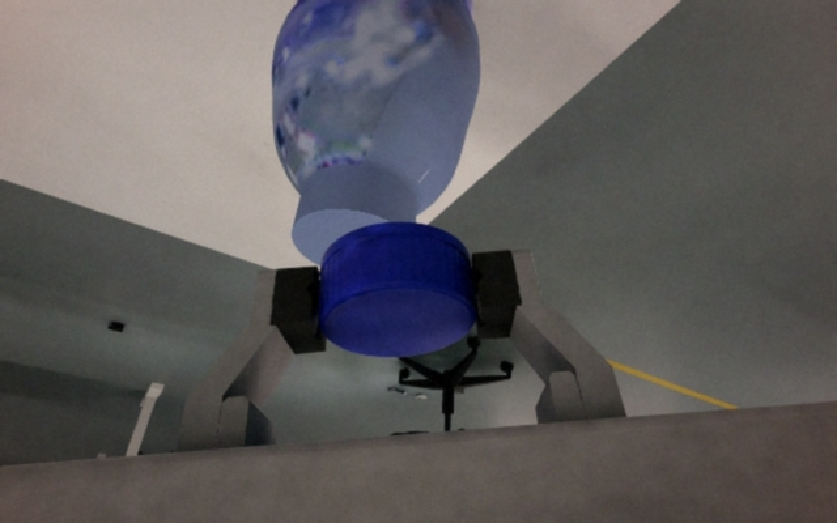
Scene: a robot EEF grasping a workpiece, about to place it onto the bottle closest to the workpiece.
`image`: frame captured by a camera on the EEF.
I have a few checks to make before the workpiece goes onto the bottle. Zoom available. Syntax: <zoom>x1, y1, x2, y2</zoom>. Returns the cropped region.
<zoom>200, 30, 560, 390</zoom>
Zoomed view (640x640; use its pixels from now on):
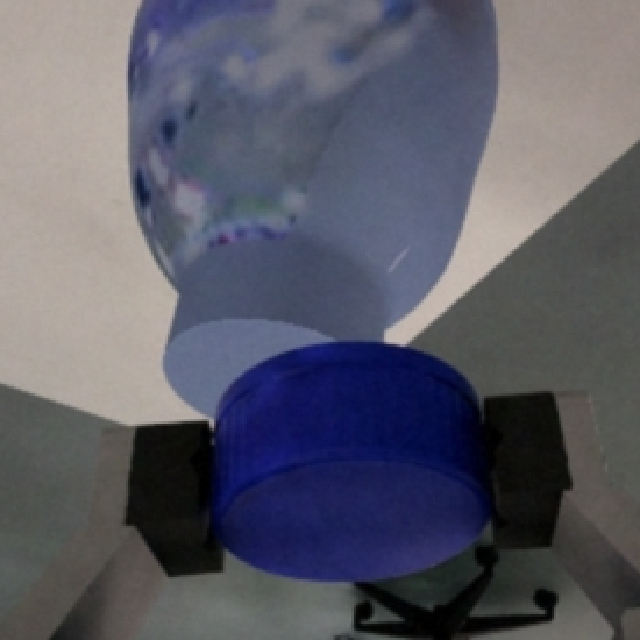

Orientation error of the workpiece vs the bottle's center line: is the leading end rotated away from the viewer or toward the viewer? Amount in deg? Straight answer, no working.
3° away

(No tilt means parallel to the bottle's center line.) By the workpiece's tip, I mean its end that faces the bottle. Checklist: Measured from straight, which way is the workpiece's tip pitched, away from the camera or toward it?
The tip is pitched 3° away from the camera.

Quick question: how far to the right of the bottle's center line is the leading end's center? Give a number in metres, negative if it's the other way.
+0.0128

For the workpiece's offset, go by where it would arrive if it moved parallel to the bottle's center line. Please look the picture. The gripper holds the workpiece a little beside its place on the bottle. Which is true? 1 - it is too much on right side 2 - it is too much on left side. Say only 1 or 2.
1

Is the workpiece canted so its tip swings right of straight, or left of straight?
Left

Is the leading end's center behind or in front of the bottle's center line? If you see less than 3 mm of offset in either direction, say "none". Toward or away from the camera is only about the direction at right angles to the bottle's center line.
In front

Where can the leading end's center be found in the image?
(349, 423)

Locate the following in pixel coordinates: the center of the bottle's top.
(271, 384)

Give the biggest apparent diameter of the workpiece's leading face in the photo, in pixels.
266

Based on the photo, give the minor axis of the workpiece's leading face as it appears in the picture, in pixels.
148

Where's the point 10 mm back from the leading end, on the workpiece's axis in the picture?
(352, 480)

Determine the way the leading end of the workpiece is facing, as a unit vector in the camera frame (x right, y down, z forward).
[-0.07, -0.82, 0.57]

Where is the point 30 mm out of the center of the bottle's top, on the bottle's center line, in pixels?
(245, 556)

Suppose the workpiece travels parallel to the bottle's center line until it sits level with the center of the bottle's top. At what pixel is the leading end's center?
(353, 375)

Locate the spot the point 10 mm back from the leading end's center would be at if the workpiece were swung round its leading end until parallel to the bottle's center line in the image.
(343, 481)
